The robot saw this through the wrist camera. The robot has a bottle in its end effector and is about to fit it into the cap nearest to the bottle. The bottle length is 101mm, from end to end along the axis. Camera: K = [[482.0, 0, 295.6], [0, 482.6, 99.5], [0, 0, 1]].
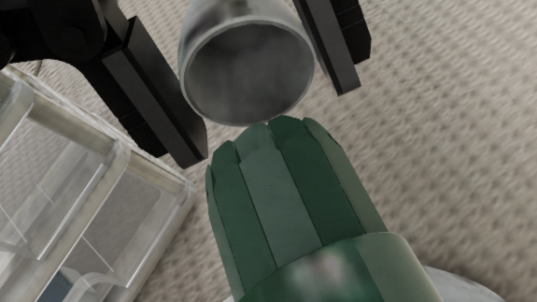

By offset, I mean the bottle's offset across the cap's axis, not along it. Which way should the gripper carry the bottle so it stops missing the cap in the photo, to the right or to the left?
It should carry it to the right.

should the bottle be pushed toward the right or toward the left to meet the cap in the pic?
toward the right

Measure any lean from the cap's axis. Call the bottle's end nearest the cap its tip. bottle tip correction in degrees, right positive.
6

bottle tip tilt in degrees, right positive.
-6

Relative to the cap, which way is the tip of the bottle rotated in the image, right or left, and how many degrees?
Left, 6 degrees

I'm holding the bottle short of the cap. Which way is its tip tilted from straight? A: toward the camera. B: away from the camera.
A
